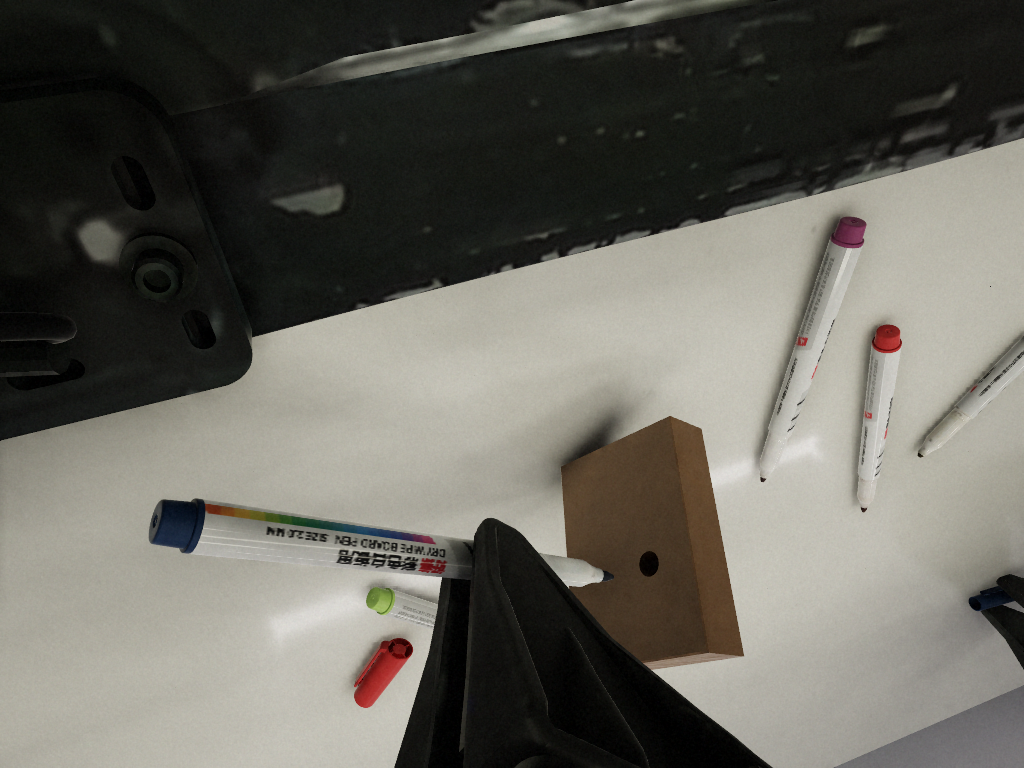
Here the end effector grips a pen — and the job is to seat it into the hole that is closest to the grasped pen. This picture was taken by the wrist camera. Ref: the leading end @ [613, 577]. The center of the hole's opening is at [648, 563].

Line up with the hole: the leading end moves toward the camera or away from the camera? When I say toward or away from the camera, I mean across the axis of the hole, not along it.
Toward

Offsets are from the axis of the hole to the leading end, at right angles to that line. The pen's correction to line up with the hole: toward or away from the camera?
Toward

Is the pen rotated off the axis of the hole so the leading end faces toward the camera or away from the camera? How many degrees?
Away, 3°

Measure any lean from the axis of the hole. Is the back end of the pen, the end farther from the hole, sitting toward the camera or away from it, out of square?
Toward the camera

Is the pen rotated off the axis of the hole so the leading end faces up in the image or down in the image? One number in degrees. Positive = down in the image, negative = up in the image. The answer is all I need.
-2
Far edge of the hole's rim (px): [639, 562]
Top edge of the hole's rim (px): [650, 551]
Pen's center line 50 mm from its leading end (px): [492, 562]
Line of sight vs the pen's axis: 41°
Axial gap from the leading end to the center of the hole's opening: 1.42 cm
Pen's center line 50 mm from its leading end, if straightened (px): [488, 554]
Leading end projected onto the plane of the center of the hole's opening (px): [642, 582]
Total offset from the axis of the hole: 0.65 cm
